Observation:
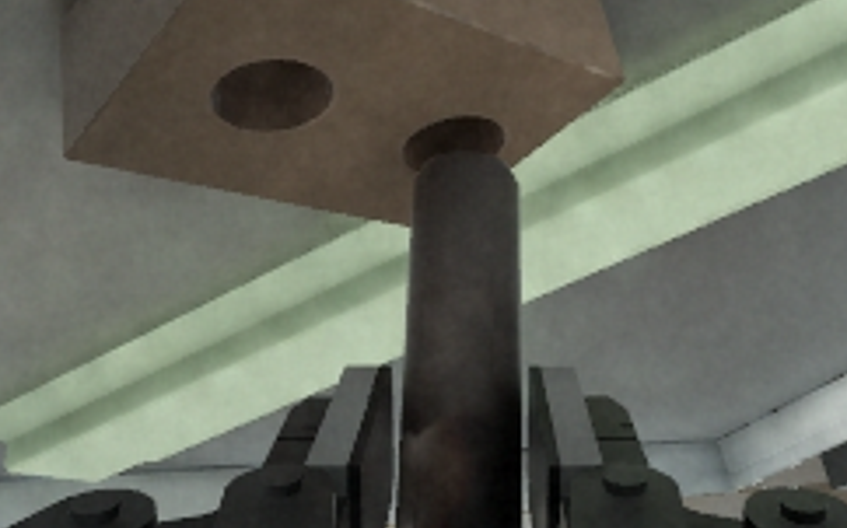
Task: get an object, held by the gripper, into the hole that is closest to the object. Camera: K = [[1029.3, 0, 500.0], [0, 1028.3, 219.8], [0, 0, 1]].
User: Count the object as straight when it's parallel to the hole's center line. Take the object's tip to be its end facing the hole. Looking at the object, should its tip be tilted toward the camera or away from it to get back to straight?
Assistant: away

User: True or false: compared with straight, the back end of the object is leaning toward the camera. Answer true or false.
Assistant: false

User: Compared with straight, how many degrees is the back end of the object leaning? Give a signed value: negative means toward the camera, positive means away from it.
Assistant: +3°

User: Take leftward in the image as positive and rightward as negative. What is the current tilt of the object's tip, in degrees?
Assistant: -13°

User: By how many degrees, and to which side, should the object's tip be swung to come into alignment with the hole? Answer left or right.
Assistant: 13 degrees, left

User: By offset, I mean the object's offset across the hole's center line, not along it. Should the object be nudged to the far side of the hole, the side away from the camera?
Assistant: Yes

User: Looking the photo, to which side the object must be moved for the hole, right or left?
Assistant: Left

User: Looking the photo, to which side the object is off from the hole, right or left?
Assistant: Right
